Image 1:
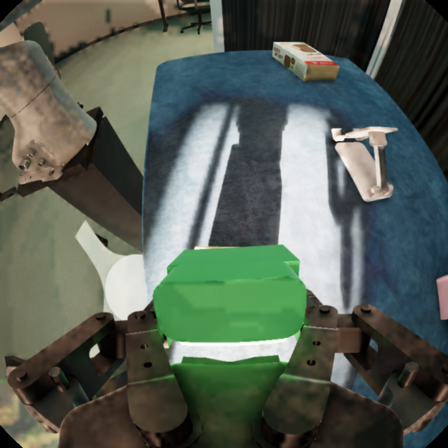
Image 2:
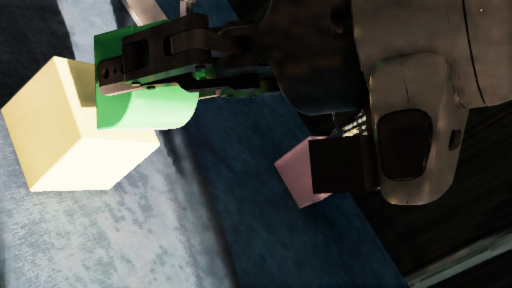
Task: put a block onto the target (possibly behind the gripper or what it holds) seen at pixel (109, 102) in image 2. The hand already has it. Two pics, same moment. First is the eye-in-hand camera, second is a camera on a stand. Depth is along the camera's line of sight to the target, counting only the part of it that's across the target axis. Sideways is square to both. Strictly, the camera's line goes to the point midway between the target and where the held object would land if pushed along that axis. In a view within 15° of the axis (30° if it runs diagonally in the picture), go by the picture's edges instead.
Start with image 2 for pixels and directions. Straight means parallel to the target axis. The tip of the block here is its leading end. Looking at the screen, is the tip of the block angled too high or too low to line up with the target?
Too high
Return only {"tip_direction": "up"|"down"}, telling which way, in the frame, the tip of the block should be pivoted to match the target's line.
{"tip_direction": "down"}
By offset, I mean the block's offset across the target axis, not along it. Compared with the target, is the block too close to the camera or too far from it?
Too close
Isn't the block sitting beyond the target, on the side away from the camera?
No
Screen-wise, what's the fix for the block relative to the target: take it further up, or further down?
Take it further up on the screen.
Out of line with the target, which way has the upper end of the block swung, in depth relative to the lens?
Toward the lens
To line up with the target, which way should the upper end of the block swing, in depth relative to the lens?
Away from the lens
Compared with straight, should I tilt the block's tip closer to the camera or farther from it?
Closer to the camera.
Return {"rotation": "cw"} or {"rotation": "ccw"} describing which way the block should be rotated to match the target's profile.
{"rotation": "cw"}
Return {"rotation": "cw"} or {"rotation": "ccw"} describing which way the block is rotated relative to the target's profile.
{"rotation": "ccw"}
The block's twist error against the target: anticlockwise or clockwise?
The twist error is anticlockwise.
